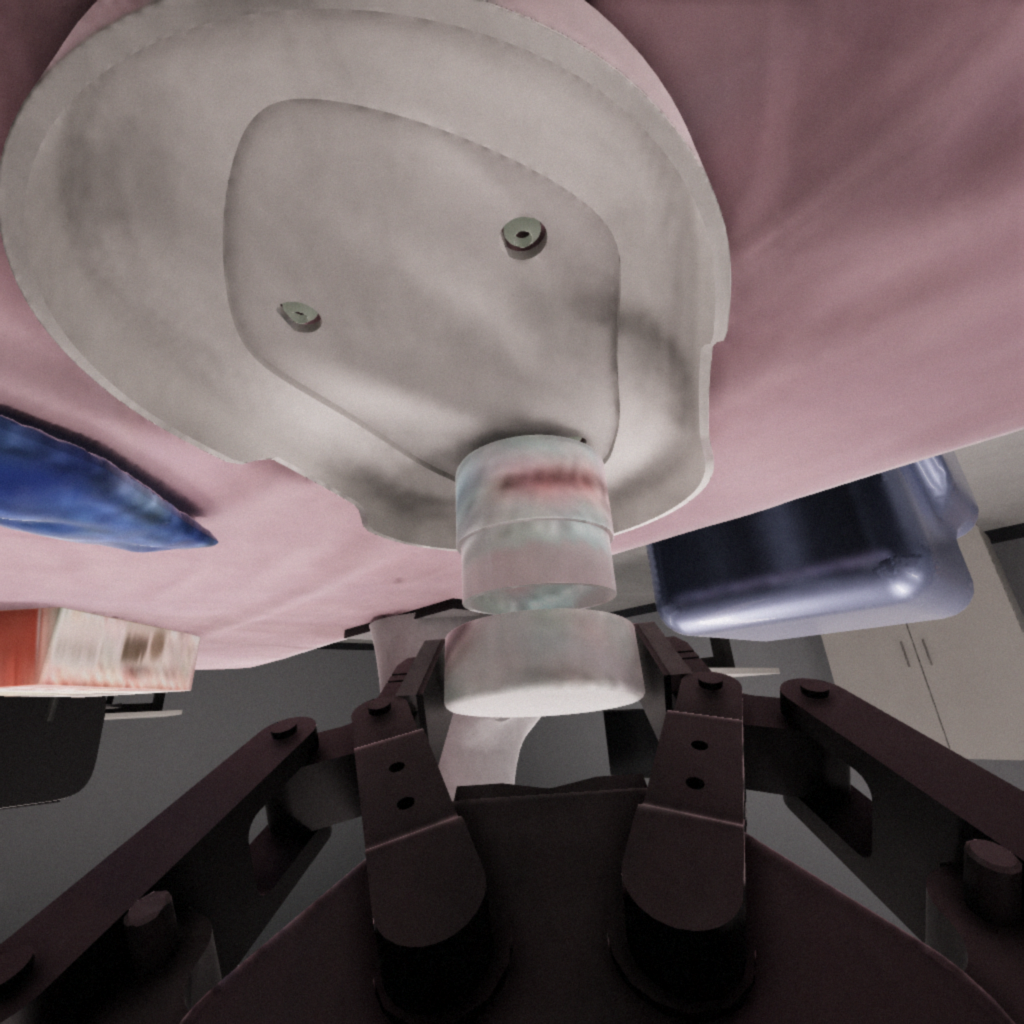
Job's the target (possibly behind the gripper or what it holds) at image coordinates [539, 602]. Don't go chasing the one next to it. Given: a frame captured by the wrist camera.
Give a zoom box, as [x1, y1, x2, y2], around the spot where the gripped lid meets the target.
[410, 510, 690, 790]
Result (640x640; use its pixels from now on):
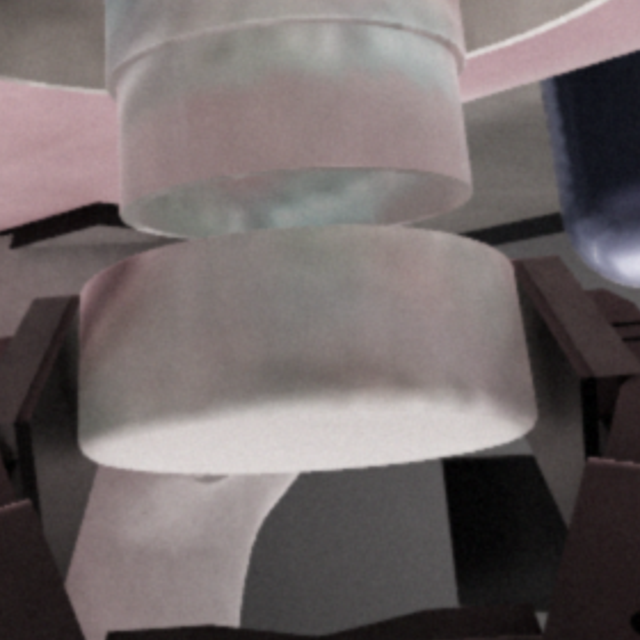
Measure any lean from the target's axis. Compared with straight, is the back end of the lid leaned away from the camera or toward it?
Toward the camera
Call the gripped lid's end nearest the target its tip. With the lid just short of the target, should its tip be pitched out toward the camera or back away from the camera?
Out toward the camera
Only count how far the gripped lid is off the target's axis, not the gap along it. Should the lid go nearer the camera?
Yes
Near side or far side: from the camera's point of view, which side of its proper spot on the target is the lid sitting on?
Far side
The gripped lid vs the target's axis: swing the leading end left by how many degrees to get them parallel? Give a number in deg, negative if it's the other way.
0
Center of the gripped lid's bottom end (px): (295, 290)
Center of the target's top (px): (295, 210)
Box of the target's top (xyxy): [122, 168, 472, 241]
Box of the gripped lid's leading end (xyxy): [80, 223, 512, 337]
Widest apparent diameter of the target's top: 350 px
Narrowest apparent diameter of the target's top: 69 px
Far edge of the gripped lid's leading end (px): (299, 336)
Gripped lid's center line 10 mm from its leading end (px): (301, 369)
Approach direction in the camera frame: [-0.06, -0.93, 0.37]
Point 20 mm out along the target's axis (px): (308, 372)
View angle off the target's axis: 79 deg
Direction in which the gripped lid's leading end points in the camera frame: [-0.05, -0.88, 0.48]
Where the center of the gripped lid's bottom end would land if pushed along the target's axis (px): (290, 216)
